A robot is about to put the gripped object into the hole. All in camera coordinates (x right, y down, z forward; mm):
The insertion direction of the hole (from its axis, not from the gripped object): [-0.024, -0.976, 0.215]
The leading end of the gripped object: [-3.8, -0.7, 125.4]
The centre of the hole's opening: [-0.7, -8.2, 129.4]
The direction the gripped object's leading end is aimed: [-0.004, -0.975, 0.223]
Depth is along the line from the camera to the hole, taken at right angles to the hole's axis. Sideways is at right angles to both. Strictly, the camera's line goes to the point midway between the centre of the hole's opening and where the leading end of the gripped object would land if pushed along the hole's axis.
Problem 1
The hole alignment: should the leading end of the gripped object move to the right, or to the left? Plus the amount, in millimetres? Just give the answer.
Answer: Right, 3.3 mm

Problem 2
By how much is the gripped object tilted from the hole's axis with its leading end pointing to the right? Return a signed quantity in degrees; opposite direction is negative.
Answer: 1

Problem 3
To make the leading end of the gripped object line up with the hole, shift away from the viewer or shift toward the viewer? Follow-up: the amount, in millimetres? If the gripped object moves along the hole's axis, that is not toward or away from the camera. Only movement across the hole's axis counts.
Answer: Away, 2.2 mm
